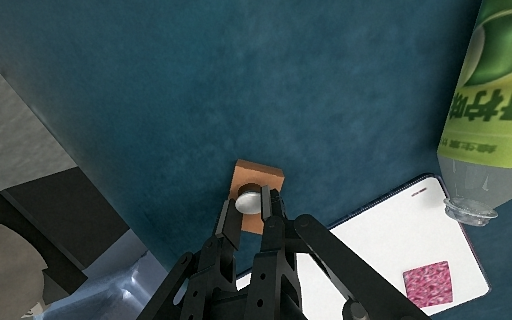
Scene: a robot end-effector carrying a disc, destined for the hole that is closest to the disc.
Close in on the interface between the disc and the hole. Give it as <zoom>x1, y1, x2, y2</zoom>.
<zoom>220, 130, 320, 230</zoom>
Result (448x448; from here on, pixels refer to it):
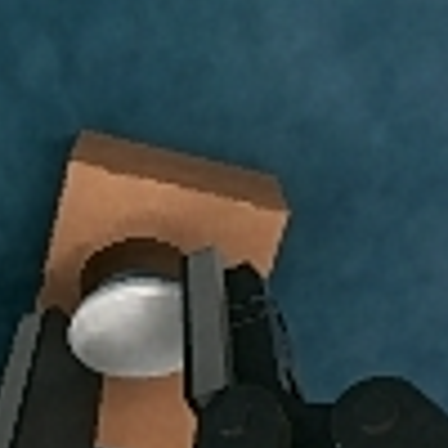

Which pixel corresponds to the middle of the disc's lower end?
[139, 300]

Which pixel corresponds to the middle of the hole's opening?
[140, 297]

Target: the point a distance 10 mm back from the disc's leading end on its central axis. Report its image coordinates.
[142, 342]

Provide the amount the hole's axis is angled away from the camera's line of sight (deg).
30

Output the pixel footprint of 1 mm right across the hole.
4.4

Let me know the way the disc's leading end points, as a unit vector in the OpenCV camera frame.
[-0.08, -0.64, 0.76]

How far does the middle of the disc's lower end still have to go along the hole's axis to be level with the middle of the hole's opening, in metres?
0.0150 m

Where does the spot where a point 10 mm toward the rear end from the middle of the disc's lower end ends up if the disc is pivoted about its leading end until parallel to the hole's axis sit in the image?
[137, 327]

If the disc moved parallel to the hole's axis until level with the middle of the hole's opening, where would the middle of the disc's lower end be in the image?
[142, 265]

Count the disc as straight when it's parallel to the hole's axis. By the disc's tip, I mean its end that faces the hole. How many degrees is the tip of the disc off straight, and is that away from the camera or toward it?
22°, toward the camera

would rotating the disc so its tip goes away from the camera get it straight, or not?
yes

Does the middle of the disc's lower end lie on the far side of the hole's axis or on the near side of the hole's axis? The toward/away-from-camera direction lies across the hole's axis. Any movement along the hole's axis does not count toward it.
near side

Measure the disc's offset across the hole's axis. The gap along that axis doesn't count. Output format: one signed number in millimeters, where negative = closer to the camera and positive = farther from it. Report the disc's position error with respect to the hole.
-8.2
